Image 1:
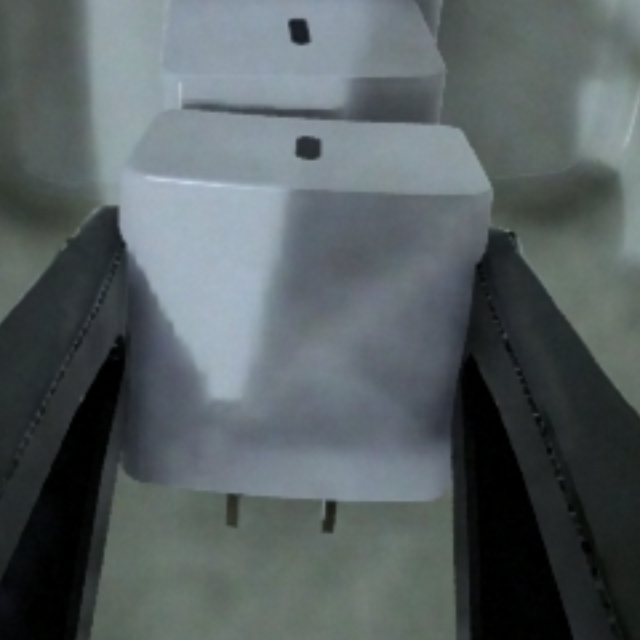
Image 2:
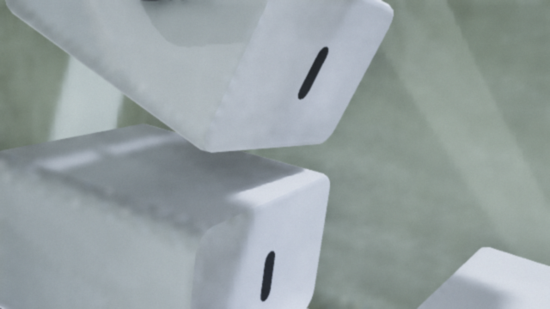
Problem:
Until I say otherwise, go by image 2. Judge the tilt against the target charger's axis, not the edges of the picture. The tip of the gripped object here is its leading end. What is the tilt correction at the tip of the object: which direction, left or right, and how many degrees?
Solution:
Right, 18°
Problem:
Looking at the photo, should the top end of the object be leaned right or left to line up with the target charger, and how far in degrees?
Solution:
Left, 18°
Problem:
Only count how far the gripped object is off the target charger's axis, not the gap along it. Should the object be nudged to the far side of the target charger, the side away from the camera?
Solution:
No
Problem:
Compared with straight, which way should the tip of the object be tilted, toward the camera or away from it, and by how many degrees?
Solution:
Toward the camera, 6°
